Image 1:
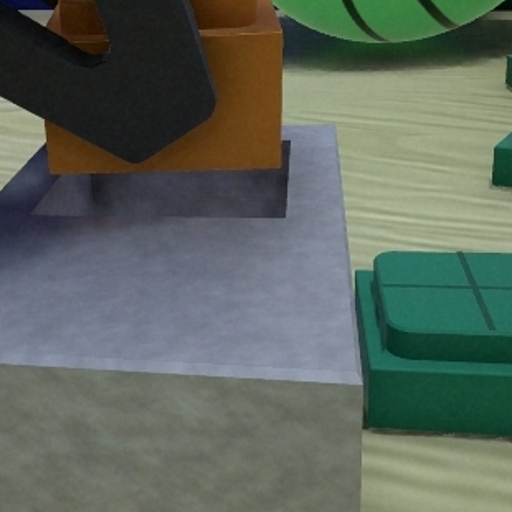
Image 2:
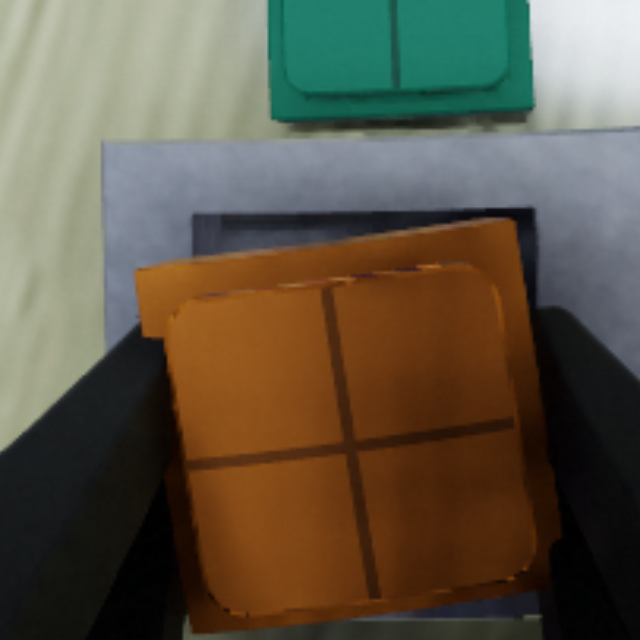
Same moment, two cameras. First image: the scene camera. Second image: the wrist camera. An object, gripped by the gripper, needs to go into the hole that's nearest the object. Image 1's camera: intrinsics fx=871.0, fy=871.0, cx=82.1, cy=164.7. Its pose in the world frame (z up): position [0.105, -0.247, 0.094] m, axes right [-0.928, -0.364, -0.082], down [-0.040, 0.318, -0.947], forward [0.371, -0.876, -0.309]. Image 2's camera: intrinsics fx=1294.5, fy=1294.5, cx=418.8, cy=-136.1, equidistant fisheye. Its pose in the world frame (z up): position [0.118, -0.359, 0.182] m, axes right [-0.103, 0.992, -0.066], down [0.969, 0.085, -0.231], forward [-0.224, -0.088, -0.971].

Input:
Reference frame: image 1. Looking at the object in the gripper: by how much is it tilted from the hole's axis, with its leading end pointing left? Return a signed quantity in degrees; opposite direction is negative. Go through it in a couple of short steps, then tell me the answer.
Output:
Leading end at [166, 128]
10 mm back along its center line: [163, 66]
If it were straight, that would be at [162, 64]
The difference has a component of 0.5 px right
At about 6.68 px/mm, that's 0.5 / 6.68 = 0.1 mm
Its rear end leans asin(0.1 / 10) = 1° that way, so its leading end points left
So: 1
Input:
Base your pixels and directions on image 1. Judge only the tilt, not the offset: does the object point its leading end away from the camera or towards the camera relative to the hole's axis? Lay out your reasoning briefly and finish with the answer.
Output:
If it were straight, the object would be seen about 74° from end-on
It's seen about 68° from end-on
Its rear end leans 74 - 68 = 6° towards the camera, so its leading end points away from the camera
So: Away
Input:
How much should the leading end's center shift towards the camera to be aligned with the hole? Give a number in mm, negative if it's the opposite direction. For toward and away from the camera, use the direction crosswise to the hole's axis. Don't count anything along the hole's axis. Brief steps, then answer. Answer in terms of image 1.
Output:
Leading end at [166, 128], hole at [171, 174]
Gap along the axis ≈ 7.4 mm
Pushed straight in, it lands at [168, 173]
Its miss has a component of 1.0 px away from the camera
Scale that way ≈ 2.08 px/mm
Offset = 1.0 / 2.08 = 0.5 mm
So: 0.5
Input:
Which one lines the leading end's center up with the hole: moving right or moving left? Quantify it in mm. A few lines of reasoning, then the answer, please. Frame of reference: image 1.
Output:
Leading end at [166, 128], hole at [171, 174]
Gap along the axis ≈ 7.4 mm
Pushed straight in, it lands at [168, 173]
Its miss has a component of 2.6 px left
Scale that way ≈ 6.41 px/mm
Offset = 2.6 / 6.41 = 0.4 mm
So: 0.4 mm right
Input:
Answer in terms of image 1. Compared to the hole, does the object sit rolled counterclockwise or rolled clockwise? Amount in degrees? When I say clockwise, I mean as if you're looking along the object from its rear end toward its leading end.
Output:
7° counterclockwise
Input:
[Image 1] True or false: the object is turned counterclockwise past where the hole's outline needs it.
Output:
True
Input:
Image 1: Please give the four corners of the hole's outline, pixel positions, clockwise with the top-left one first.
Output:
[87, 141], [290, 140], [285, 218], [29, 215]
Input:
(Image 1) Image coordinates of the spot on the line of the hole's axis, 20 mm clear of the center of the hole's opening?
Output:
[164, 48]
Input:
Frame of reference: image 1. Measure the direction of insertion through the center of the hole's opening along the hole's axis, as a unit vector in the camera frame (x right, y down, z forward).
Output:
[0.08, 0.95, 0.31]
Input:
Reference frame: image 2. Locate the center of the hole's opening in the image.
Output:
[366, 384]
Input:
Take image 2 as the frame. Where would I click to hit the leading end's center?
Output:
[353, 401]
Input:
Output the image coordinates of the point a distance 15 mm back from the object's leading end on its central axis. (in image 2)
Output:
[352, 427]
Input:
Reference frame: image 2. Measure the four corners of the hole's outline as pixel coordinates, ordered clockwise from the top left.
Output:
[190, 213], [536, 206], [545, 546], [202, 544]
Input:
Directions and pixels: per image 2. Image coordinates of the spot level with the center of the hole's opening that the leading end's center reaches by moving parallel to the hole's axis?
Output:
[362, 388]
